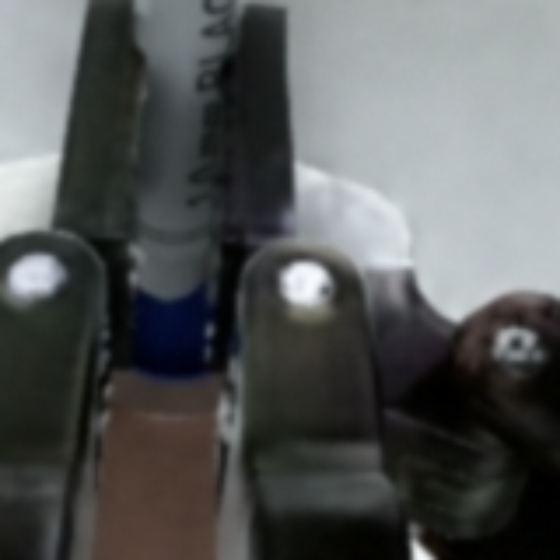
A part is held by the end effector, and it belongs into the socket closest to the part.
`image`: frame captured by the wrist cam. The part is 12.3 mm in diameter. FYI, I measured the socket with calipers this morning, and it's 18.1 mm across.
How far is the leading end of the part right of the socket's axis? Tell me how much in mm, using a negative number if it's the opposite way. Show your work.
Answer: Leading end at [166, 297], socket at [174, 326]
Gap along the axis ≈ 1.9 mm
Pushed straight in, it lands at [165, 307]
Its miss has a component of 10.7 px left
Scale that way ≈ 7.31 px/mm
Offset = 10.7 / 7.31 = 1.5 mm
Answer: -1.5
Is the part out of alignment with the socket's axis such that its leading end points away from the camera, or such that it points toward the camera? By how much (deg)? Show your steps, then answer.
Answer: If it were straight, the part would be seen about 46° from end-on
It's seen about 35° from end-on
Its back end leans 46 - 35 = 11° toward the camera, so its leading end points away from the camera
Answer: Away, 11°
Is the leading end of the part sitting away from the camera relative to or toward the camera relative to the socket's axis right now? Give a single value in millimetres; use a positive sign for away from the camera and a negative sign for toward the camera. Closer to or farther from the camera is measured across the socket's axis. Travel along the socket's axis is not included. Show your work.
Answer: Leading end at [166, 297], socket at [174, 326]
Gap along the axis ≈ 1.9 mm
Pushed straight in, it lands at [165, 307]
Its miss has a component of 17.6 px away from the camera
Scale that way ≈ 5.27 px/mm
Offset = 17.6 / 5.27 = 3.3 mm
Answer: 3.3
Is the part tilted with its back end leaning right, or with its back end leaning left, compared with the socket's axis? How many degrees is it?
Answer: 0°
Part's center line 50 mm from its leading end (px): [187, 30]
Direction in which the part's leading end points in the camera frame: [-0.10, 0.70, 0.70]
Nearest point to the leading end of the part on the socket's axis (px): [175, 316]
